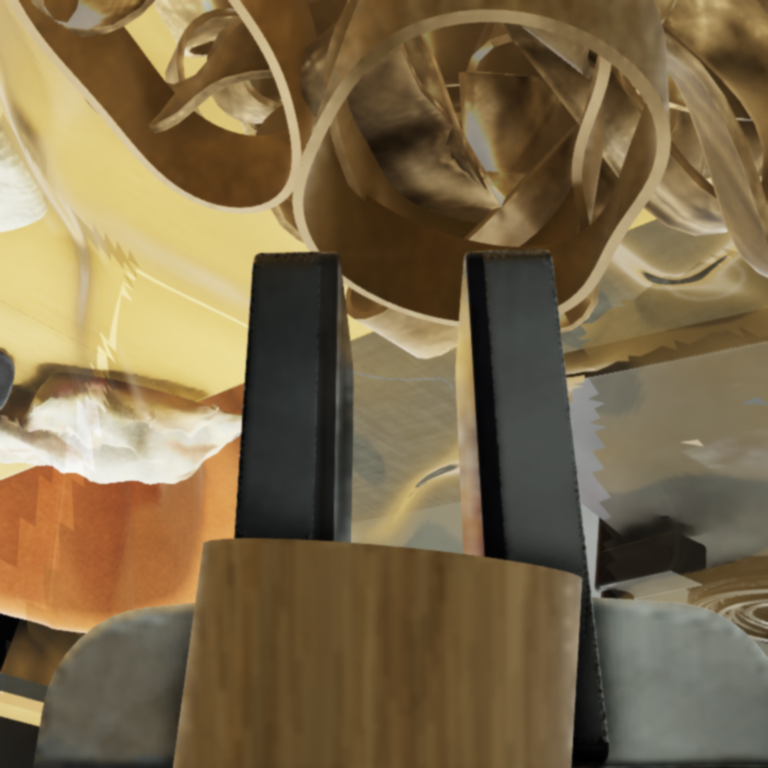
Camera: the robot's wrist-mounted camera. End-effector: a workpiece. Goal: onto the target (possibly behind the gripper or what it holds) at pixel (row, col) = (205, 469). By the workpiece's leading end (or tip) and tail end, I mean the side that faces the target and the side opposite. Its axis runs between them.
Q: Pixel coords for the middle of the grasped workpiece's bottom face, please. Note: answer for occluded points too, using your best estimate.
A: (408, 573)
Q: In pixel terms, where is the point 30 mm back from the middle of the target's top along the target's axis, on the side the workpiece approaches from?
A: (422, 484)
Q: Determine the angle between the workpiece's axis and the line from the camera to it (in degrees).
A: 87 degrees
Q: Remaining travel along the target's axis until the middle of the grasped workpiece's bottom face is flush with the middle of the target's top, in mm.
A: 40.1 mm
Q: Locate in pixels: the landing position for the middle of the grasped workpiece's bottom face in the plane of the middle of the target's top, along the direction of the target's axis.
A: (481, 145)
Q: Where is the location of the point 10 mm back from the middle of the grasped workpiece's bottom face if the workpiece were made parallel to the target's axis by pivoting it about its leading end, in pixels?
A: (383, 724)
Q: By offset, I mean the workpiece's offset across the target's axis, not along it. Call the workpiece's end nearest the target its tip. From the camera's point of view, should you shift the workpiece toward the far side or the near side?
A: The far side
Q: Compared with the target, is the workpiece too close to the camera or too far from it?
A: Too close
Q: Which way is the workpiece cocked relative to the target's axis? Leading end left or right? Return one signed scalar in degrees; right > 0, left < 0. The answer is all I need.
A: -8
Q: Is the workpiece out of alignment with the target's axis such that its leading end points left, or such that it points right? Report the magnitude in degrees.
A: left, 8 degrees
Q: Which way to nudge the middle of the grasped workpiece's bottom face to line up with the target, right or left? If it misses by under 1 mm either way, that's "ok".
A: ok
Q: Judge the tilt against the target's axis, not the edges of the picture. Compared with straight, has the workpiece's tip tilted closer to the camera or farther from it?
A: Closer to the camera.
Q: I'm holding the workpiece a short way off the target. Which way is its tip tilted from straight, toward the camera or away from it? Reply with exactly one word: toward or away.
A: toward
